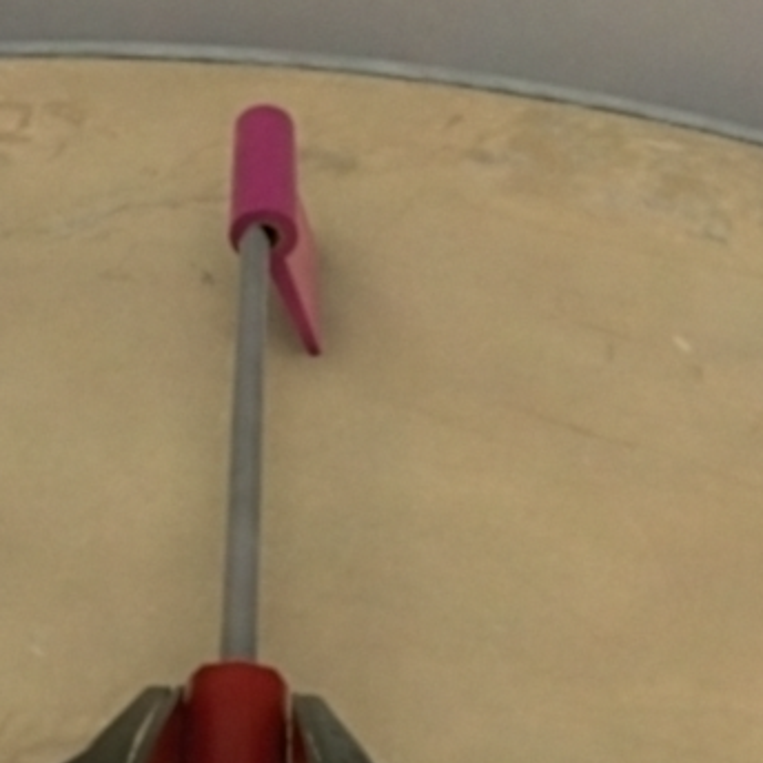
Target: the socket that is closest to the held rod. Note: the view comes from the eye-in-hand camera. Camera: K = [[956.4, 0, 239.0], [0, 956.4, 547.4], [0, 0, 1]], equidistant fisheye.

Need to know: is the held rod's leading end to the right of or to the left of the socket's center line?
Left

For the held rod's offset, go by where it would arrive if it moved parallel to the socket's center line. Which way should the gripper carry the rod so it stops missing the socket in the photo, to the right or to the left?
It should carry it to the right.
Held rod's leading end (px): (254, 227)
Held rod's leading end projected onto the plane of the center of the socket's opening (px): (255, 223)
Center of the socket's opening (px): (263, 237)

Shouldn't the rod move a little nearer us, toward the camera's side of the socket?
No

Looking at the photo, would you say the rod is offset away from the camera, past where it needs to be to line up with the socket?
No
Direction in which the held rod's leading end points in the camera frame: [0.03, -0.83, 0.55]
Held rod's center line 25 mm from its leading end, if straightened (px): (253, 293)
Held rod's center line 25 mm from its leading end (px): (252, 294)
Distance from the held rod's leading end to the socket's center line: 5 mm
